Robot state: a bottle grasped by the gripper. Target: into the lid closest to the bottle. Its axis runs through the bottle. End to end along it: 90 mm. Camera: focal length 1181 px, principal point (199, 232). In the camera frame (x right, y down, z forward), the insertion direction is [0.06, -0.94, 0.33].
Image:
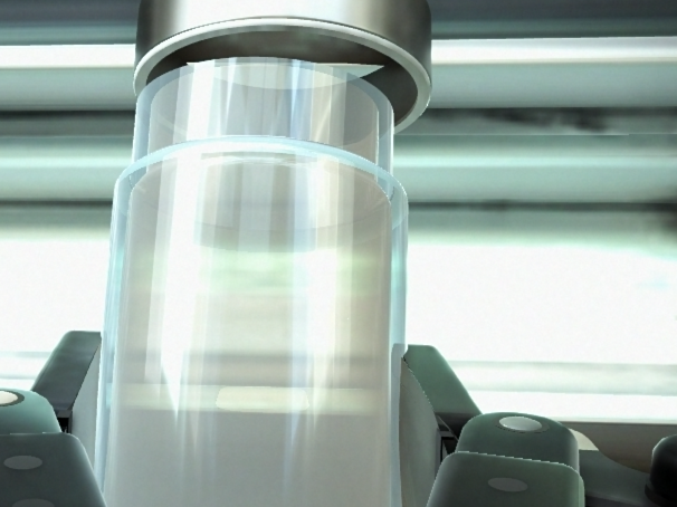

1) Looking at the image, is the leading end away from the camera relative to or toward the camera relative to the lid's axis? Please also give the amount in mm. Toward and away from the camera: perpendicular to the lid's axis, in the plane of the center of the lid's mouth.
2.0 mm away
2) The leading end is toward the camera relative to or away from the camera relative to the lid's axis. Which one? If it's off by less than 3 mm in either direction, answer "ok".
ok
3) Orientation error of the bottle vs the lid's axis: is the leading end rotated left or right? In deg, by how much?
0°
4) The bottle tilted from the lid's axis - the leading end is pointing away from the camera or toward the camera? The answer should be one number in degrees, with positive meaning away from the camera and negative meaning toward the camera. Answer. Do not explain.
0
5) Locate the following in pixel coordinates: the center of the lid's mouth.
(280, 96)
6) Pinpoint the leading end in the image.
(264, 115)
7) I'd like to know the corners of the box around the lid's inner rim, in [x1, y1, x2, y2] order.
[146, 30, 417, 150]
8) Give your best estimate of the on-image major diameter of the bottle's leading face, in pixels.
256
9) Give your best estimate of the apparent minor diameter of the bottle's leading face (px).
108
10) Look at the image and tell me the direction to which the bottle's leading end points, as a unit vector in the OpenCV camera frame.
[0.06, -0.94, 0.33]
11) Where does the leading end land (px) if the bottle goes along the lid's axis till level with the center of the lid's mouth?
(264, 101)
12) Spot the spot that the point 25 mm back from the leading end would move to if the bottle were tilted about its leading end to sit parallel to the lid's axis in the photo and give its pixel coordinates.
(257, 273)
